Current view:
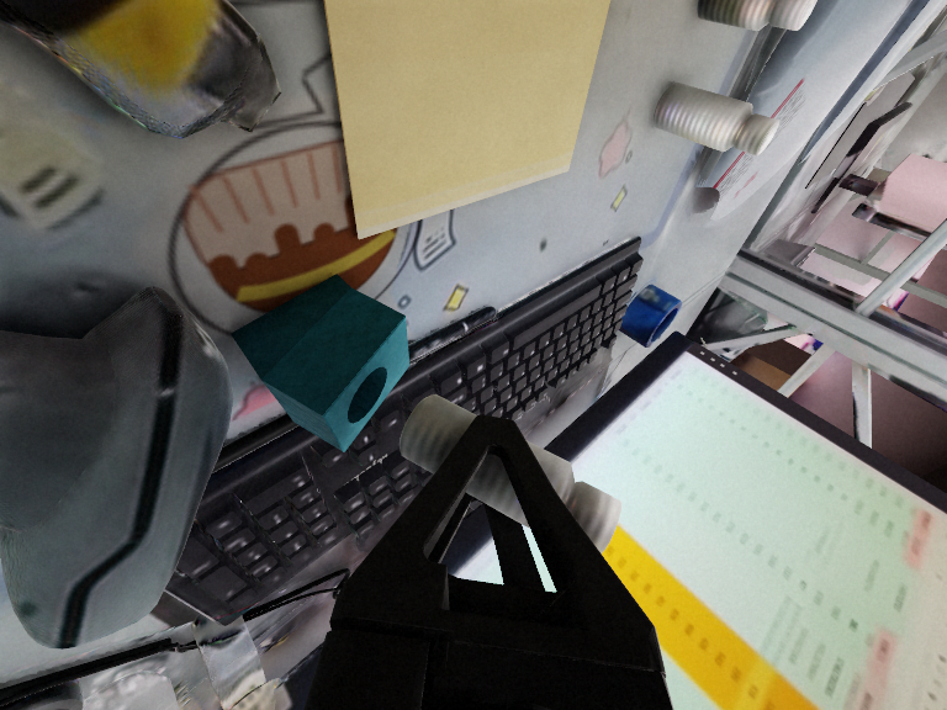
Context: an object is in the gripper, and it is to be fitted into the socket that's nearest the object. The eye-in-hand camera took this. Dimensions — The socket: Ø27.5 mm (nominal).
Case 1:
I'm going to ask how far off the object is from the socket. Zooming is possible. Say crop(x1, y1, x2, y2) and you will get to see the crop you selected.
crop(250, 240, 650, 640)
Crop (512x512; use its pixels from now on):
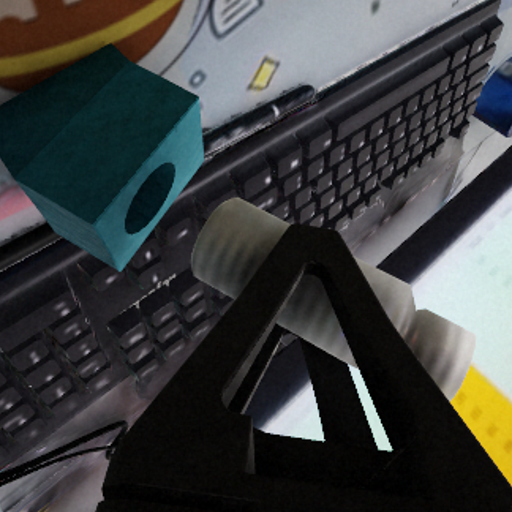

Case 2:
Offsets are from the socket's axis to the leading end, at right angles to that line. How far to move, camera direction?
12.2 mm away from the camera.

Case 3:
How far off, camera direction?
12.2 mm too close to the camera.

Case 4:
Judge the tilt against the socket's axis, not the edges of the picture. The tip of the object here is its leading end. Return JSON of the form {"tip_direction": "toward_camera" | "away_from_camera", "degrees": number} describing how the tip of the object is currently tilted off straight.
{"tip_direction": "away_from_camera", "degrees": 5}

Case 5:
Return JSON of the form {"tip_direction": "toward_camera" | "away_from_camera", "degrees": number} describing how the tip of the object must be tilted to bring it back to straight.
{"tip_direction": "toward_camera", "degrees": 5}
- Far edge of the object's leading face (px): (222, 239)
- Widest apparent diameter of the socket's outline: 84 px
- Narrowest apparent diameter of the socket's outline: 29 px

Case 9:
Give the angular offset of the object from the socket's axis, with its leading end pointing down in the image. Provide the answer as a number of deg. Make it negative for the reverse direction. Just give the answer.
1
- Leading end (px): (212, 234)
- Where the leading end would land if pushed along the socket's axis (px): (138, 192)
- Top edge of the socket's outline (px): (173, 163)
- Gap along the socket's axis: 27.5 mm
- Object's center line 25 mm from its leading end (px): (284, 272)
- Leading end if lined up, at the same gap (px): (220, 237)
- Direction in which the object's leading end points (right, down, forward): [-0.88, -0.41, 0.25]
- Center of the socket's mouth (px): (151, 198)
